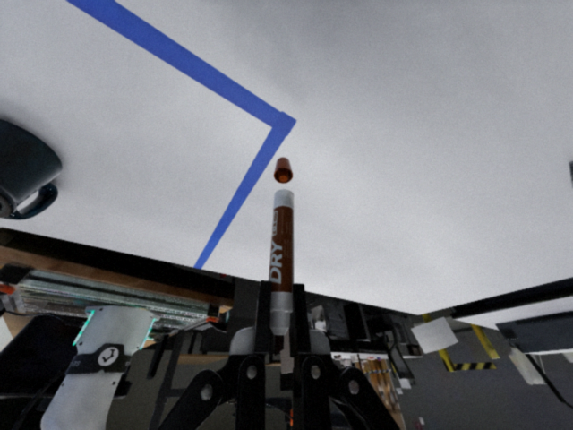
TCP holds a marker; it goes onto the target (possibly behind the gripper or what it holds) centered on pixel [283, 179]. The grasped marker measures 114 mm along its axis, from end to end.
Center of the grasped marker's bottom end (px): (284, 195)
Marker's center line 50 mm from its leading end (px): (282, 248)
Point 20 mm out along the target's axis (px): (283, 192)
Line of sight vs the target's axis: 37°
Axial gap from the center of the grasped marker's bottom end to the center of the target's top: 24.1 mm
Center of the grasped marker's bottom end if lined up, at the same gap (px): (283, 195)
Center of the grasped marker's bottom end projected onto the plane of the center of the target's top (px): (283, 178)

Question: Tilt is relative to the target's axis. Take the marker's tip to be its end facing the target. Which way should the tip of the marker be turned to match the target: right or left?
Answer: Left

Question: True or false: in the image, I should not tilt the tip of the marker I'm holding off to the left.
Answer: False

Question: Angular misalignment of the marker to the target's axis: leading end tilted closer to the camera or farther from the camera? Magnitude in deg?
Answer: Closer, 11°
